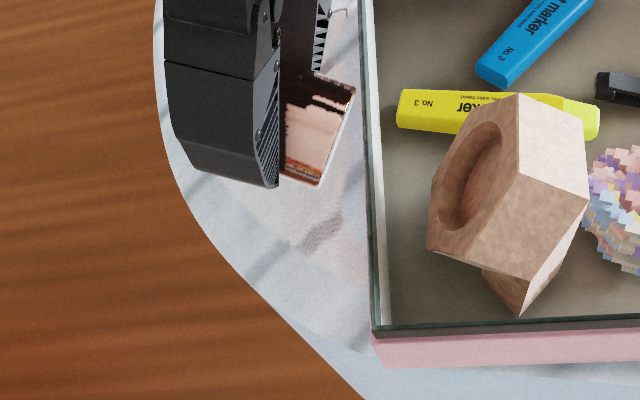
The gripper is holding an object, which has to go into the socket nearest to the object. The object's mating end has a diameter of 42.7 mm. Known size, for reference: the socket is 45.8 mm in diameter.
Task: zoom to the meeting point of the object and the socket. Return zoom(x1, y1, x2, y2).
zoom(300, 10, 630, 340)
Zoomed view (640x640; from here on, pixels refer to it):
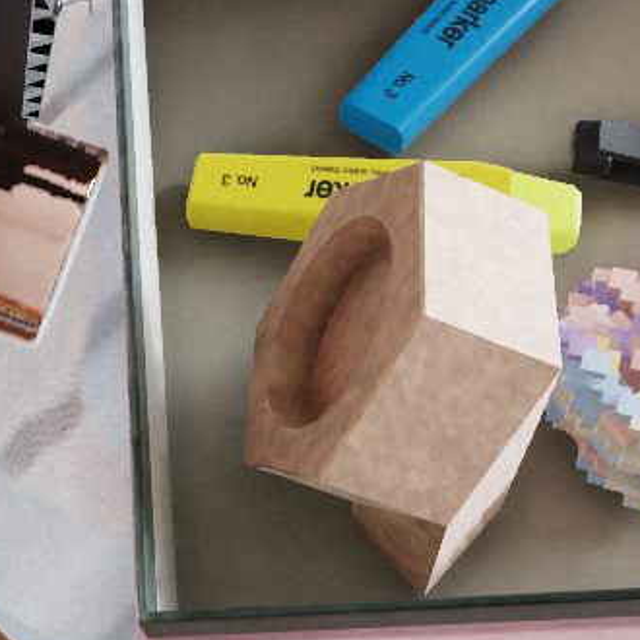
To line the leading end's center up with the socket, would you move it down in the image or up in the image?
Up
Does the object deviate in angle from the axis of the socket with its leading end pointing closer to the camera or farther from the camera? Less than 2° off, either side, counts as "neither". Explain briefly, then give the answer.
If it were straight, the object would be seen about 80° from end-on
It's seen about 92° from end-on
Its back end leans 92 - 80 = 12° farther from the camera, so its leading end points closer to the camera
Answer: Closer
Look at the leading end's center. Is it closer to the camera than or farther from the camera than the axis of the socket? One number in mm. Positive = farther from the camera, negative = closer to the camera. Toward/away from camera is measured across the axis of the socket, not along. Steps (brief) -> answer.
Leading end at (73, 251), socket at (324, 322)
Gap along the axis ≈ 52.7 mm
Pushed straight in, it lands at (304, 338)
Its miss has a component of 12.9 px farther from the camera
Scale that way ≈ 1.95 px/mm
Offset = 12.9 / 1.95 = 6.6 mm
Answer: 6.6
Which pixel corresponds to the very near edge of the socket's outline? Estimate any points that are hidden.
(373, 339)
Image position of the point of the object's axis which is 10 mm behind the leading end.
(26, 234)
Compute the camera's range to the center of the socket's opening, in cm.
22.5 cm
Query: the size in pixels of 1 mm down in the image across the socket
5.0
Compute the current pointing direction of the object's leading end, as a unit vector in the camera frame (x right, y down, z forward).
[0.93, 0.36, -0.03]
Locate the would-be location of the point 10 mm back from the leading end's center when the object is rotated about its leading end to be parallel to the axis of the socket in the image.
(27, 234)
